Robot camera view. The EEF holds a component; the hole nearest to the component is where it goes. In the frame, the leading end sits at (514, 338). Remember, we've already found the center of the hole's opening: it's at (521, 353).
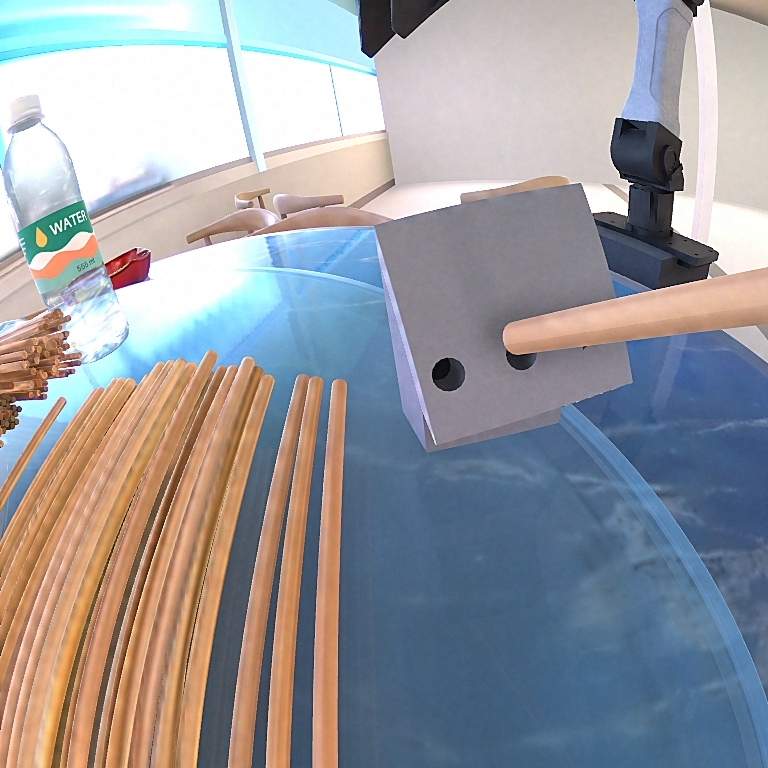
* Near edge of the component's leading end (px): (501, 335)
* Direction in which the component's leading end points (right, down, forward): [-0.34, 0.02, 0.94]
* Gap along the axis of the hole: 9 mm
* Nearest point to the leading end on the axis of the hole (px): (534, 355)
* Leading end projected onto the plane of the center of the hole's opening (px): (503, 338)
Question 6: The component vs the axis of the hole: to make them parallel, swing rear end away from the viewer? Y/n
No
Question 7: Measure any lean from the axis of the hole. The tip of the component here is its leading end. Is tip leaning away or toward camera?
toward
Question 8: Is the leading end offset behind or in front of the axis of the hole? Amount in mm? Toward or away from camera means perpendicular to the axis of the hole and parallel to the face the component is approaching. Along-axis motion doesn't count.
In front, 5 mm
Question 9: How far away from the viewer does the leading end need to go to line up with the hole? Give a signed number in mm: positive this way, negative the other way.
5
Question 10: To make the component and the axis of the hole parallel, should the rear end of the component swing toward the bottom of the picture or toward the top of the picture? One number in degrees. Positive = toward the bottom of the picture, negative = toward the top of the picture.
9
